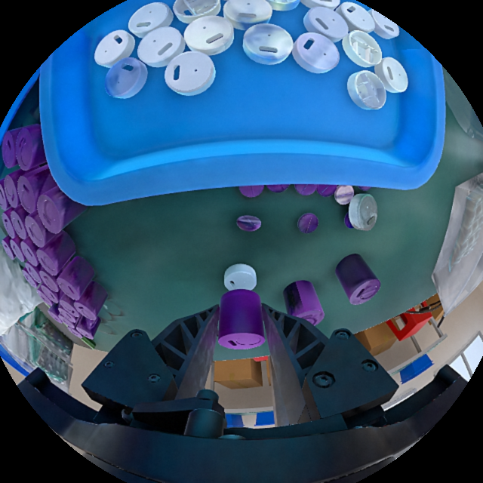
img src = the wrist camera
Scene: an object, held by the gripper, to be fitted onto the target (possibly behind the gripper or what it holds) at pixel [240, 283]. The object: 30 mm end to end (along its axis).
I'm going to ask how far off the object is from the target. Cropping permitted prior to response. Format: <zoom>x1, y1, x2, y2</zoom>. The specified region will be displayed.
<zoom>170, 260, 280, 370</zoom>
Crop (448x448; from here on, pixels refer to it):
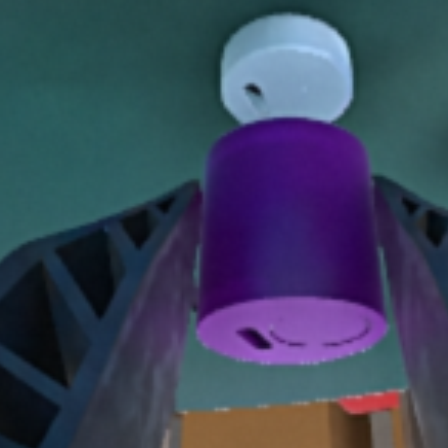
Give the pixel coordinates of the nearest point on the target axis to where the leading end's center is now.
[288, 146]
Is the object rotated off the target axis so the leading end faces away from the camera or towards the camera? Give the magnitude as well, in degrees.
towards, 4 deg
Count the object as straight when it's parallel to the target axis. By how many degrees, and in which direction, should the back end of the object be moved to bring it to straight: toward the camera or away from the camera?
4°, toward the camera
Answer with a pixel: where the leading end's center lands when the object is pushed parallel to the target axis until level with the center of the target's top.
[285, 113]
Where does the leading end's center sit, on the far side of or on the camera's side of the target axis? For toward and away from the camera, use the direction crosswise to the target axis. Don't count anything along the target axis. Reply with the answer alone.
far side
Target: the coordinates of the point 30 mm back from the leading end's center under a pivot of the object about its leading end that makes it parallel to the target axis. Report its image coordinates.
[291, 328]
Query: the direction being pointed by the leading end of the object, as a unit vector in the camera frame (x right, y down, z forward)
[-0.03, -0.61, 0.79]
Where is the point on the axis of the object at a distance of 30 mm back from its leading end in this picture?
[292, 334]
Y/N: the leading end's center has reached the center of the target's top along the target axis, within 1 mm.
no
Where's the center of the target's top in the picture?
[287, 93]
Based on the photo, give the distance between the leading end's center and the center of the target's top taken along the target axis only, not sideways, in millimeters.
12 mm
